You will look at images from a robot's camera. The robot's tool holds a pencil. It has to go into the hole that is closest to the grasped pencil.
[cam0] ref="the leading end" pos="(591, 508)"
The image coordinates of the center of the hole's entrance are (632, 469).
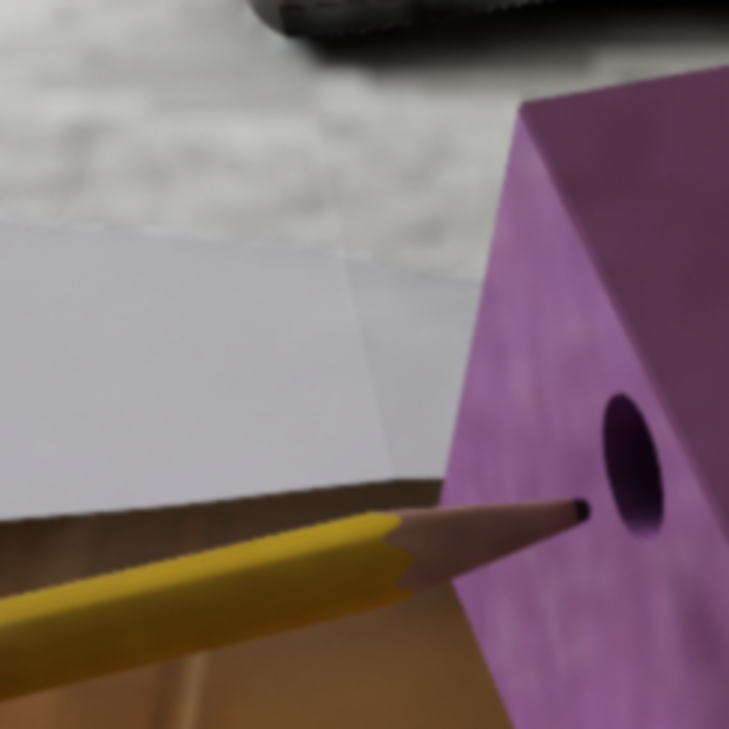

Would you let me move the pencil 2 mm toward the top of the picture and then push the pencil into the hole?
Yes. It's already straight, so go ahead.
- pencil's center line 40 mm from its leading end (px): (90, 630)
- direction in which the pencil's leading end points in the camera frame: [0.91, -0.19, 0.37]
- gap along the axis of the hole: 4 mm
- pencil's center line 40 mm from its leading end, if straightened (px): (91, 626)
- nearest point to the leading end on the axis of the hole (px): (588, 479)
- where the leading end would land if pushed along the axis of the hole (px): (635, 497)
